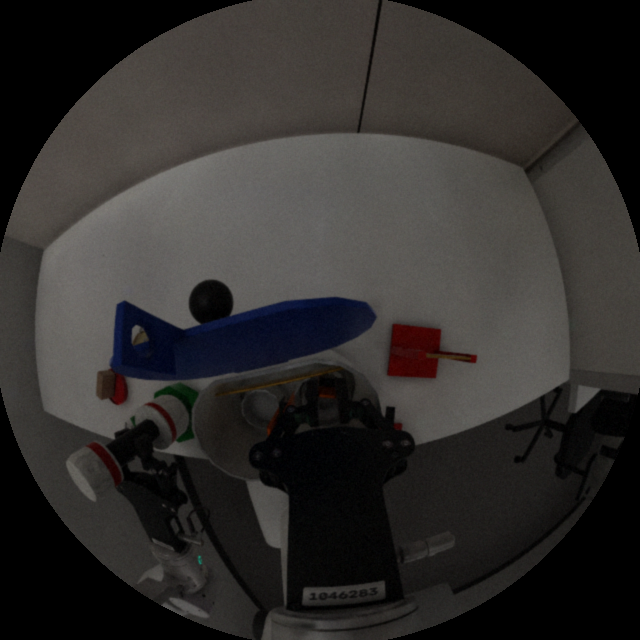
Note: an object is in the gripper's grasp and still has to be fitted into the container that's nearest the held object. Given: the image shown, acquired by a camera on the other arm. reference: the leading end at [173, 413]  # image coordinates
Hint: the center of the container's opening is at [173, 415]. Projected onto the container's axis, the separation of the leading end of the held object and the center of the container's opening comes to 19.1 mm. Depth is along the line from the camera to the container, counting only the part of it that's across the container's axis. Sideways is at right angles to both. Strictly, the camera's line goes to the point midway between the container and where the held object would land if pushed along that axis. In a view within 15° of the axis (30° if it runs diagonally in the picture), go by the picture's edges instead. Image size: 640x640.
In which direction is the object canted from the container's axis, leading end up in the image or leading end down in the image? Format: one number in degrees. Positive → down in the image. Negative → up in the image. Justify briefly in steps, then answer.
Leading end at [173, 413]
50 mm back along its center line: [149, 430]
If it were straight, that would be at [147, 425]
The difference has a component of 4.8 px down in the image
At about 0.96 px/mm, that's 4.8 / 0.96 = 5.0 mm
Its rear end leans asin(5.0 / 50) = 6° that way, so its leading end points up in the image
Answer: -6
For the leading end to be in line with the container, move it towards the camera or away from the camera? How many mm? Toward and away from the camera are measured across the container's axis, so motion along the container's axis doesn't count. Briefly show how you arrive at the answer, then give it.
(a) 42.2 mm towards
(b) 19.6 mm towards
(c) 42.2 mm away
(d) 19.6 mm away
Leading end at [173, 413], container at [173, 415]
Gap along the axis ≈ 19.1 mm
Pushed straight in, it lands at [181, 409]
Its miss has a component of 10.2 px towards the camera
Scale that way ≈ 0.52 px/mm
Offset = 10.2 / 0.52 = 19.6 mm
Answer: d
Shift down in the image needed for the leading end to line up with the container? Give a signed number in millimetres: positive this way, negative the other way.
2.3
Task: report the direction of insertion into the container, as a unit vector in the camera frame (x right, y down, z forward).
[0.01, 0.07, 1.00]
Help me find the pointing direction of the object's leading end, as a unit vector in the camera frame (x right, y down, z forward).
[-0.03, -0.03, 1.00]
